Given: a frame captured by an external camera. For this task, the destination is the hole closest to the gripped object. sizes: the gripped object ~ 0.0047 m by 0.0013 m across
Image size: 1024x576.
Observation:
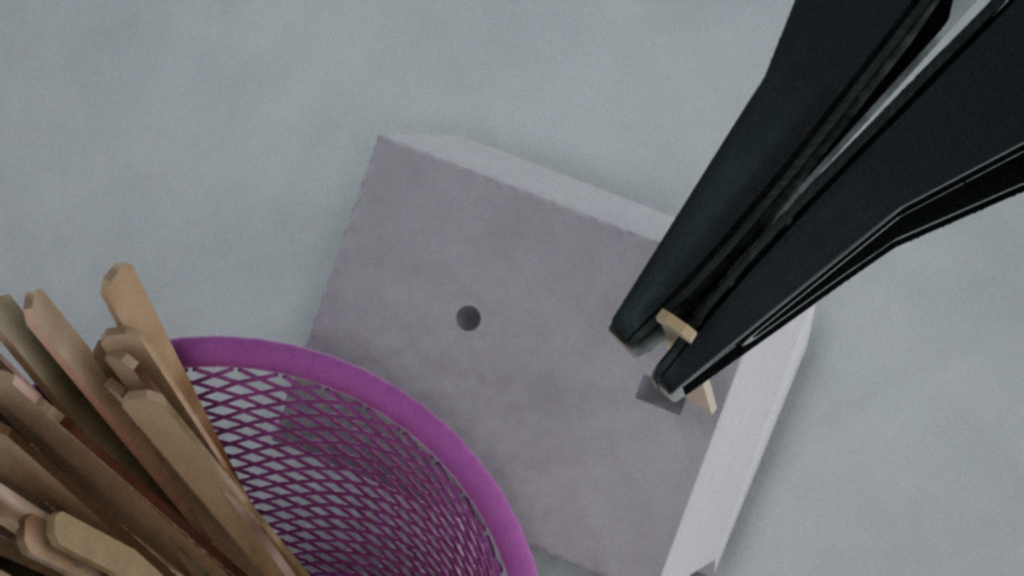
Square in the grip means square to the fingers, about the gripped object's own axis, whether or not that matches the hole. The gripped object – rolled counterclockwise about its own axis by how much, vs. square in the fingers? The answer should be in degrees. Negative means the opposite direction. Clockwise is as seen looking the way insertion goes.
9
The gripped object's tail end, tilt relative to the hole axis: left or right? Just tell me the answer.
Right
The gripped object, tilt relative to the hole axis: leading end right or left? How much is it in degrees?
Left, 9°
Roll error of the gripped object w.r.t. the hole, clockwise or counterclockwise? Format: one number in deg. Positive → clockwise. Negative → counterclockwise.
13
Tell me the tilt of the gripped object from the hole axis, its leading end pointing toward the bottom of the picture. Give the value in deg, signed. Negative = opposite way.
9
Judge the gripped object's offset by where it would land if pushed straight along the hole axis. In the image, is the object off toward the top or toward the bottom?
Bottom
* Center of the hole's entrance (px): [661, 394]
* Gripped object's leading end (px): [701, 403]
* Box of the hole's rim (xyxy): [634, 373, 688, 415]
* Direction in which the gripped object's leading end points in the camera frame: [0.08, 0.12, 0.99]
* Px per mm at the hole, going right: 6.7
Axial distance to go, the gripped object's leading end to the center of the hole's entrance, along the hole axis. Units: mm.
Can't tell exactly when looking along the axis: probably 0 to 30 mm. A look from the side would settle it.
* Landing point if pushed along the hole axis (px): [708, 400]
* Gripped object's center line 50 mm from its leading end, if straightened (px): [627, 430]
